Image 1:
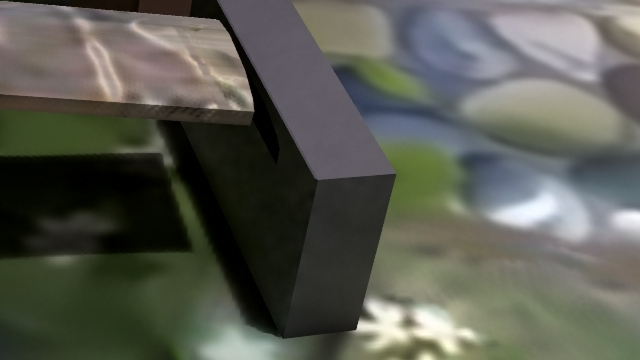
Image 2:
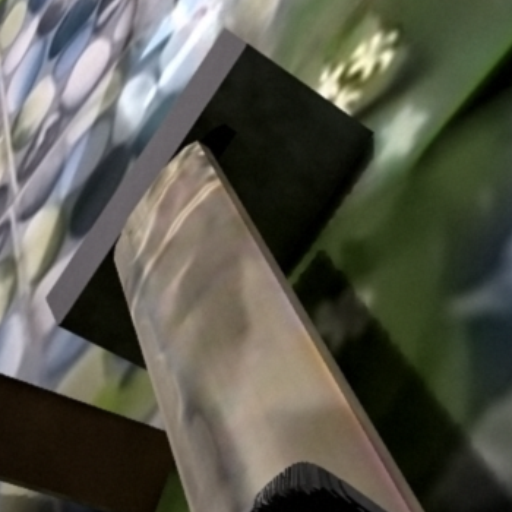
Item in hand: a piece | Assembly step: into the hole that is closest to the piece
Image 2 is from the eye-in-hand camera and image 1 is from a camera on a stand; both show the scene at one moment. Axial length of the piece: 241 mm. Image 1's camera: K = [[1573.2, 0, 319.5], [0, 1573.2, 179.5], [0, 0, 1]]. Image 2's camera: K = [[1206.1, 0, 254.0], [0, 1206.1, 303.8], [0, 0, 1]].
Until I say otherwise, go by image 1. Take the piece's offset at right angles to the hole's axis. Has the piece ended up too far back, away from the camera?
Yes
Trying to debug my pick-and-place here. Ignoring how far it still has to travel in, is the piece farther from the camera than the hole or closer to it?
Farther
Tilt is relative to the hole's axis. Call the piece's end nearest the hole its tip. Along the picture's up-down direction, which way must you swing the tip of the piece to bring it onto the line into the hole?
Upward
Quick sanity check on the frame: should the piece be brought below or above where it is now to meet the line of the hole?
Below
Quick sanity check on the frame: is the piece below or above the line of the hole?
Above
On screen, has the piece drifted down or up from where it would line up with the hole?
Up
